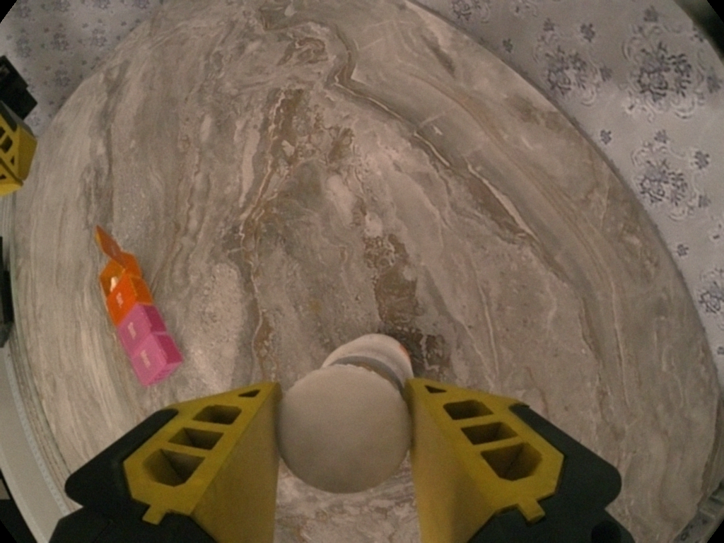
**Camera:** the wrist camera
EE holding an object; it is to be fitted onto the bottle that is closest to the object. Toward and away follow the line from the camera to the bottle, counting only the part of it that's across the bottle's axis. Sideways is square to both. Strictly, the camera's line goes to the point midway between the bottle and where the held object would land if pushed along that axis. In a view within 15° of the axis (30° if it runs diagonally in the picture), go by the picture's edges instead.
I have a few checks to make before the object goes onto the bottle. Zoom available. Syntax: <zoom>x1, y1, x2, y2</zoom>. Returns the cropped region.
<zoom>240, 310, 420, 490</zoom>
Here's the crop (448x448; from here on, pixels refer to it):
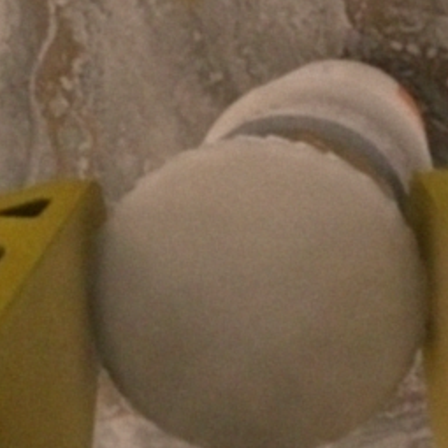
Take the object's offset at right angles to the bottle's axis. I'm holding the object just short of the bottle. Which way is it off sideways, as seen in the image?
Left.
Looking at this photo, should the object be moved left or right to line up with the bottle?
It should be moved right.
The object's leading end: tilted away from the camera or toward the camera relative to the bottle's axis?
away
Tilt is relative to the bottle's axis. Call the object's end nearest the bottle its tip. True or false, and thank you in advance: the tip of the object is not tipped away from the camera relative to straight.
False
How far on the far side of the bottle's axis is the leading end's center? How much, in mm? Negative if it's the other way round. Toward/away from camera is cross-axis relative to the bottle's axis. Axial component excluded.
+5.8
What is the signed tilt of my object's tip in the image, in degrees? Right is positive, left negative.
-5°
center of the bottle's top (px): (294, 228)
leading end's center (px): (257, 282)
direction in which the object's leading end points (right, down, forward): [-0.05, 0.30, 0.95]
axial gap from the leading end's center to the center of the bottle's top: 12.1 mm
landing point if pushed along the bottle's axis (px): (272, 256)
